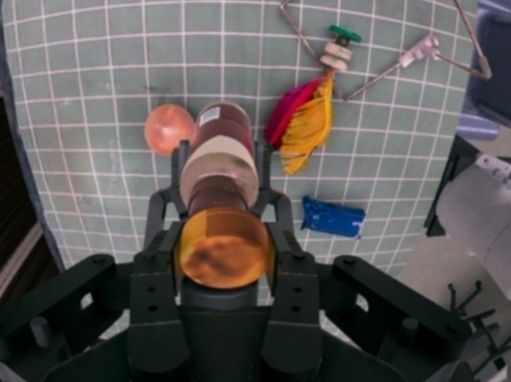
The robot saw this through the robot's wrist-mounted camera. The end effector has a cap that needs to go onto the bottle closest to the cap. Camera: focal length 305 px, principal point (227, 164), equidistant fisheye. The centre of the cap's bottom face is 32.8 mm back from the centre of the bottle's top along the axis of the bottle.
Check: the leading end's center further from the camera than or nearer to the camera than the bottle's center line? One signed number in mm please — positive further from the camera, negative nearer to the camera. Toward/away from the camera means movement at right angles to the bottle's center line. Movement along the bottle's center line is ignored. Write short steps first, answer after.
Leading end at (224, 237), bottle at (216, 226)
Gap along the axis ≈ 32.8 mm
Pushed straight on, it lands at (225, 199)
Its miss has a component of 27.5 px nearer to the camera
Scale that way ≈ 1.4 px/mm
Offset = 27.5 / 1.4 = 19.6 mm
So: -19.6
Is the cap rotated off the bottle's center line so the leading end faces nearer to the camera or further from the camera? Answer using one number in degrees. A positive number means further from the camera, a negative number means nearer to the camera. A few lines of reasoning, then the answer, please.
Leading end at (224, 237)
10 mm back along its center line: (224, 254)
If it were straight, that would be at (224, 252)
The difference has a component of 1.9 px further from the camera
At about 1.6 px/mm, that's 1.9 / 1.6 = 1.2 mm
Its back end leans asin(1.2 / 10) = 7° that way, so its leading end points nearer to the camera
So: -7
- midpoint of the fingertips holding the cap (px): (224, 243)
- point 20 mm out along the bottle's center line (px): (215, 249)
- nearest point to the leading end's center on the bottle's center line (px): (215, 266)
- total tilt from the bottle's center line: 7°
